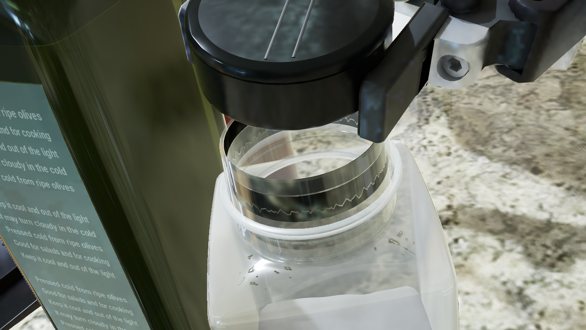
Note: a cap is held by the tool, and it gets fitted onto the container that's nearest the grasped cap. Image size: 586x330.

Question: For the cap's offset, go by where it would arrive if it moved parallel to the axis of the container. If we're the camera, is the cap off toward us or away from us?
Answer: away from us

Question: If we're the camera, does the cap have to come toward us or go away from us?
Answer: toward us

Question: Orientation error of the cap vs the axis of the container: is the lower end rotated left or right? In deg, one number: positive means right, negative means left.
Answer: -3

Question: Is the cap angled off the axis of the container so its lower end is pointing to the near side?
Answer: No

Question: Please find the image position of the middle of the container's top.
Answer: [301, 128]

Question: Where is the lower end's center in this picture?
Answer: [293, 61]

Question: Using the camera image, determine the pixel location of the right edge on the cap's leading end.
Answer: [389, 48]

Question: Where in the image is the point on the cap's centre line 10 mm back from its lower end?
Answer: [290, 33]

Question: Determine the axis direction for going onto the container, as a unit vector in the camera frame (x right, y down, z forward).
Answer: [0.16, 0.79, 0.59]

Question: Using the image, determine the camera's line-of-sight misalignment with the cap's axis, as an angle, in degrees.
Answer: 50

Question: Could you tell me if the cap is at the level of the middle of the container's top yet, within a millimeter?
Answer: No

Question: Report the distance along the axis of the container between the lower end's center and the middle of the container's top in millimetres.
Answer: 17.4 mm

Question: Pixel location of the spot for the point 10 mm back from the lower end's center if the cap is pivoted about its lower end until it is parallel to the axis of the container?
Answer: [287, 29]

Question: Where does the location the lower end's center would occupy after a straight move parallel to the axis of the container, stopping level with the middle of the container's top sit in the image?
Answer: [302, 113]
